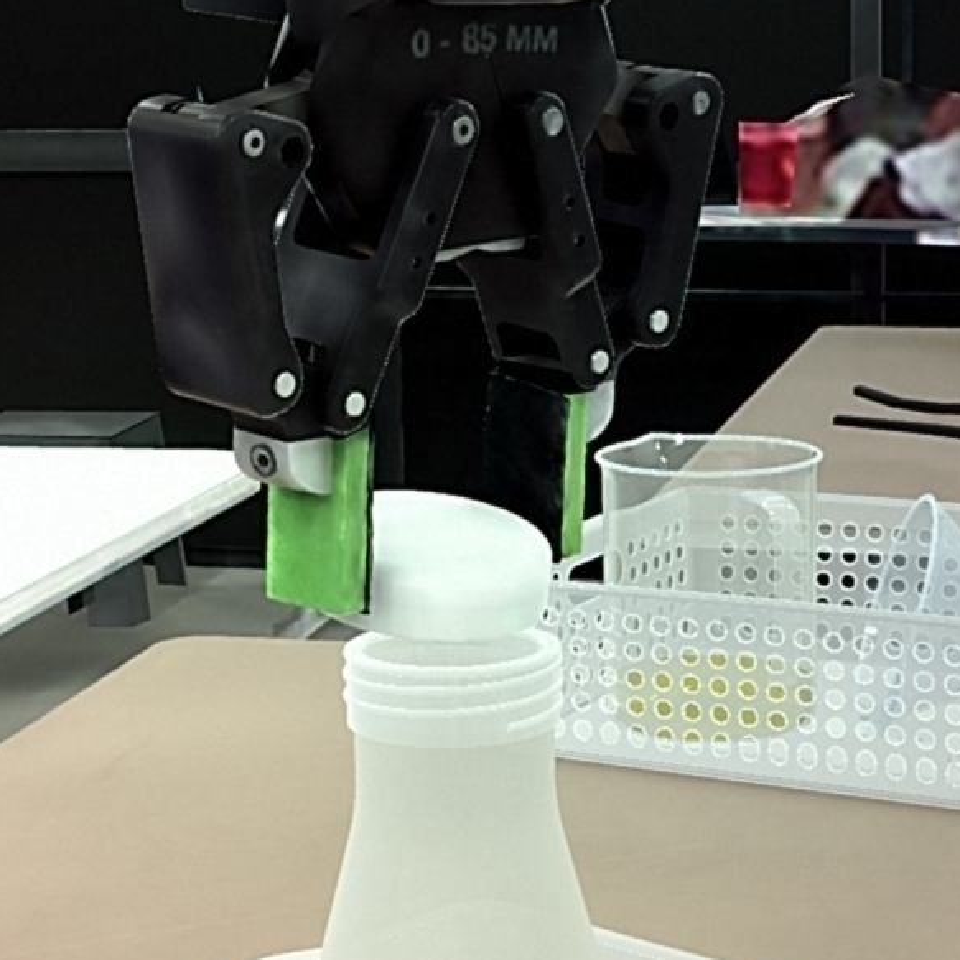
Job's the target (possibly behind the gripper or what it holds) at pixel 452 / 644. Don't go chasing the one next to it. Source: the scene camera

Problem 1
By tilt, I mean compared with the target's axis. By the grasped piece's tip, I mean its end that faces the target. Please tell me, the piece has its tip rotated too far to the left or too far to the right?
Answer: Too far to the left.
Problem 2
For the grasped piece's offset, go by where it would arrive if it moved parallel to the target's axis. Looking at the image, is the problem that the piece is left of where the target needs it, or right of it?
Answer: It's left of it.
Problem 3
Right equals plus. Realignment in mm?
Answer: 6.3 mm
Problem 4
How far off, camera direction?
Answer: 10.8 mm too far from the camera.
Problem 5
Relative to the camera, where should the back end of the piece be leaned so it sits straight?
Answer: Away from the camera
